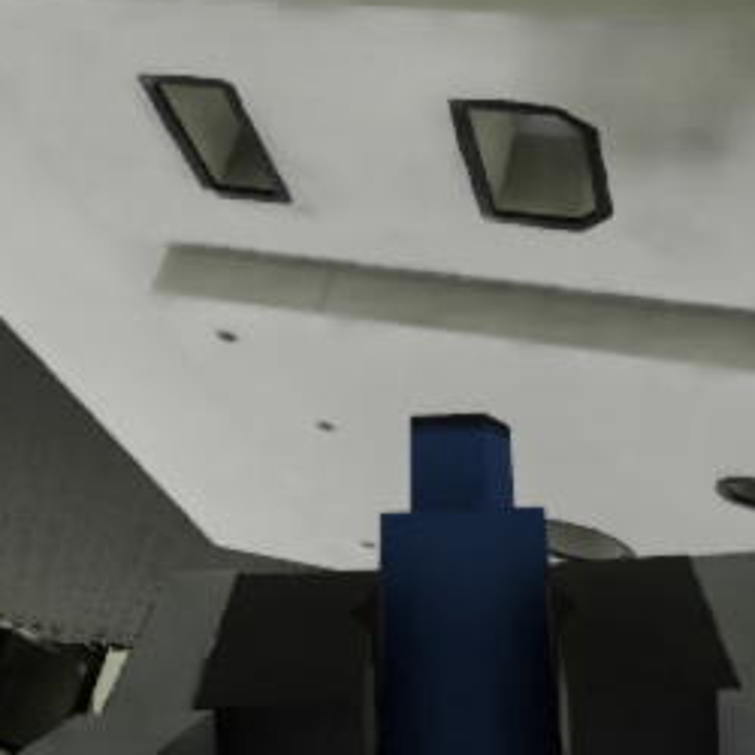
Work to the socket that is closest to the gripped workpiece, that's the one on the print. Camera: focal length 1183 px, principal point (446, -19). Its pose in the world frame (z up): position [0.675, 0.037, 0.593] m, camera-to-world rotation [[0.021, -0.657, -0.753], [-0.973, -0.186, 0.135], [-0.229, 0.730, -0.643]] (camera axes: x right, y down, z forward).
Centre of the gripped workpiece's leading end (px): (462, 466)
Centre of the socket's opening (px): (534, 169)
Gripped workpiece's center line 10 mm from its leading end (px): (466, 589)
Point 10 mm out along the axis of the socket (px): (516, 253)
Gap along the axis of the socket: 32.8 mm
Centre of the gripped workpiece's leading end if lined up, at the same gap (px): (465, 485)
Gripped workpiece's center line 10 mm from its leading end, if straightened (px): (434, 593)
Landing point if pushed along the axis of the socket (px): (534, 145)
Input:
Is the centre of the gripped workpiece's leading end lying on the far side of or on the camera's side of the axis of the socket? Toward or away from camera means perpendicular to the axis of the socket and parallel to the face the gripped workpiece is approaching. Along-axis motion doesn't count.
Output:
Camera's side
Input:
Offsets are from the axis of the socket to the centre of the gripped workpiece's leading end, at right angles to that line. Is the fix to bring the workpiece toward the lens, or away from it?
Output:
Away from the lens, 4.4 mm.
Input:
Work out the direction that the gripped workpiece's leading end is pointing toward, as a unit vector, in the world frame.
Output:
[-0.16, 0.24, -0.96]
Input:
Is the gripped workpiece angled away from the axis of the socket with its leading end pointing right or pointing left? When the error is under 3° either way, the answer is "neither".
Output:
Left
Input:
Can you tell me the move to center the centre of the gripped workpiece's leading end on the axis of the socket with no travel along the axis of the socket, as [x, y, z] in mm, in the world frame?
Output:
[-4.5, -0.4, 0.0]
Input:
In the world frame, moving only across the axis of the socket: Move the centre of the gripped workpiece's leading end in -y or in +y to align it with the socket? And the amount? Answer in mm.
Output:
0.4 mm -y
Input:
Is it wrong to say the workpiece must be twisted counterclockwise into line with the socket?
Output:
No
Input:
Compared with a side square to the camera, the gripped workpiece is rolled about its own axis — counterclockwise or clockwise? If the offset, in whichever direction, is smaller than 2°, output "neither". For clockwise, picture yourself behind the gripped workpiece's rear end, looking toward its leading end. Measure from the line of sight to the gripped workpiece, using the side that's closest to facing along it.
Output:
neither
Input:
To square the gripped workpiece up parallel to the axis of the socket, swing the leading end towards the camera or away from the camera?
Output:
Towards
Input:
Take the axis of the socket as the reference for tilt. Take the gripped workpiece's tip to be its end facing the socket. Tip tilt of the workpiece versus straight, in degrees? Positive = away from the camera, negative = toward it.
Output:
+9.9°
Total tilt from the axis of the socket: 16.8°
